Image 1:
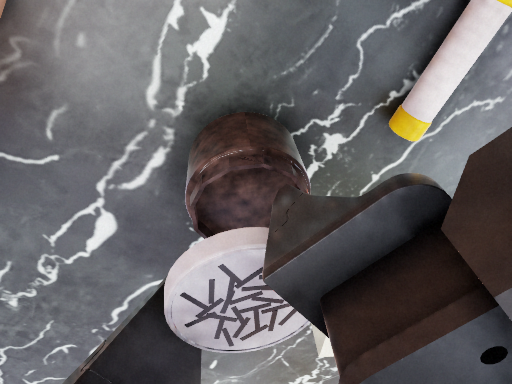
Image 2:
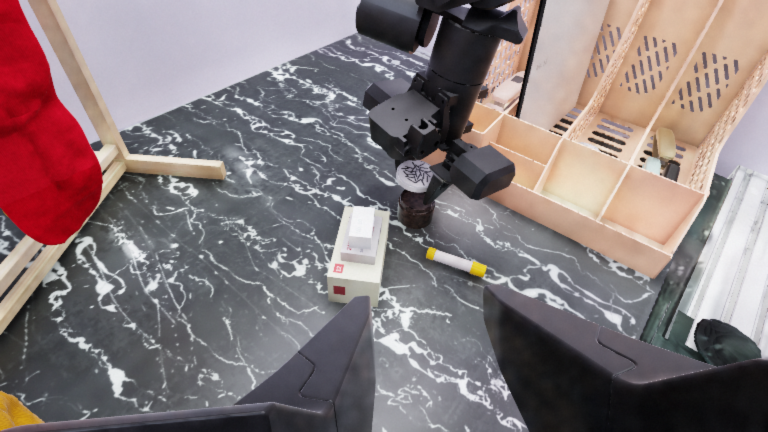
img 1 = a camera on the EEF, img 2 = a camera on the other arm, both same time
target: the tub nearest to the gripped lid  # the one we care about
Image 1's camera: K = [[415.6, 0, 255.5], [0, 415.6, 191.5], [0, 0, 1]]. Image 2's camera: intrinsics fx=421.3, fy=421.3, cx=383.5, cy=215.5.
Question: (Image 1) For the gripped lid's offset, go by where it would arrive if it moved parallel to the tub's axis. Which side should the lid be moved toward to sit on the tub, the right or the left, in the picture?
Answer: right
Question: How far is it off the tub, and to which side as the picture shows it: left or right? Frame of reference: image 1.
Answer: 4.9 mm to the left
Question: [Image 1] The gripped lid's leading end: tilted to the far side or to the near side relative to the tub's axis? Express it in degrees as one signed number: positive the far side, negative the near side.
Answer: 2
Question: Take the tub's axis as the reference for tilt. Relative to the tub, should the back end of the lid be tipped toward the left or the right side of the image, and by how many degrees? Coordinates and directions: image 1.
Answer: Toward the left side, 4 degrees
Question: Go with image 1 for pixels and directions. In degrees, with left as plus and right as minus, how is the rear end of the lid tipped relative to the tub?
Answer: -4°
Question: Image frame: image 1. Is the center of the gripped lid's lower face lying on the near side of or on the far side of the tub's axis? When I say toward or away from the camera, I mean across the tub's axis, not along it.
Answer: Far side
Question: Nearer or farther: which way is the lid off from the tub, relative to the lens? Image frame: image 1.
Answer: Farther
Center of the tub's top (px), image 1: [250, 213]
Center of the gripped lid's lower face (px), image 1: [244, 284]
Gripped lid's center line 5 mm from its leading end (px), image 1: [246, 297]
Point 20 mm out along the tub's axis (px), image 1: [256, 255]
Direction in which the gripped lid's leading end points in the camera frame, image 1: [-0.16, -0.60, 0.78]
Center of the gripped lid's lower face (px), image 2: [416, 178]
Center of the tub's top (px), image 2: [417, 197]
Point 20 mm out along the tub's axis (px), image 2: [419, 185]
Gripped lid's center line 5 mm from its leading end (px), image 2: [416, 175]
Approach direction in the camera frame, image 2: [-0.05, 0.70, 0.71]
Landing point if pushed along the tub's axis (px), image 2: [413, 195]
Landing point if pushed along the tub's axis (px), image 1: [238, 223]
